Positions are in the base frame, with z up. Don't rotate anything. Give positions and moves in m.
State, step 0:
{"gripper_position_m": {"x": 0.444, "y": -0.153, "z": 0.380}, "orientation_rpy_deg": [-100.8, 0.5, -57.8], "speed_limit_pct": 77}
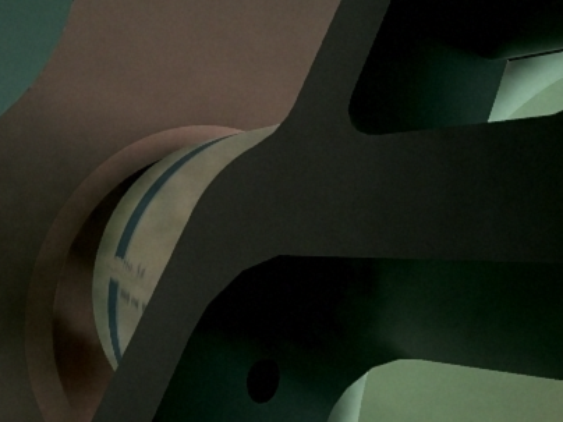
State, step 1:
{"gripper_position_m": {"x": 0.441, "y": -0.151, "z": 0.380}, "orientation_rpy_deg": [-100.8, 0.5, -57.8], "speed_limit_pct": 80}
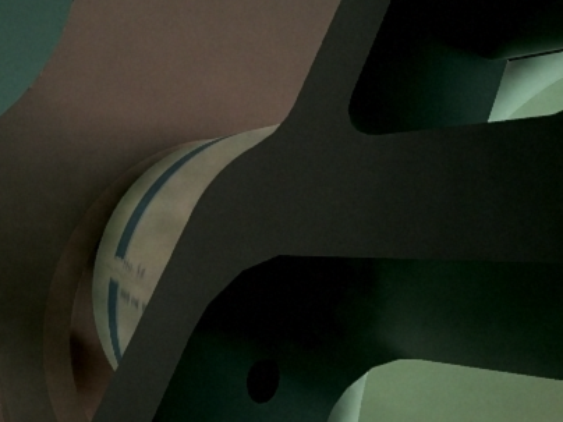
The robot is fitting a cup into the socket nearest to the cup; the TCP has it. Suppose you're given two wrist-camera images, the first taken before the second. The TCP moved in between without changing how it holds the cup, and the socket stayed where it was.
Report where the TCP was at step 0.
{"x": 0.444, "y": -0.153, "z": 0.380}
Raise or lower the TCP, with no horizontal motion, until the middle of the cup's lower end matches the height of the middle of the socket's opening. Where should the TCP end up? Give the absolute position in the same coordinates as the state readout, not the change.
{"x": 0.441, "y": -0.151, "z": 0.378}
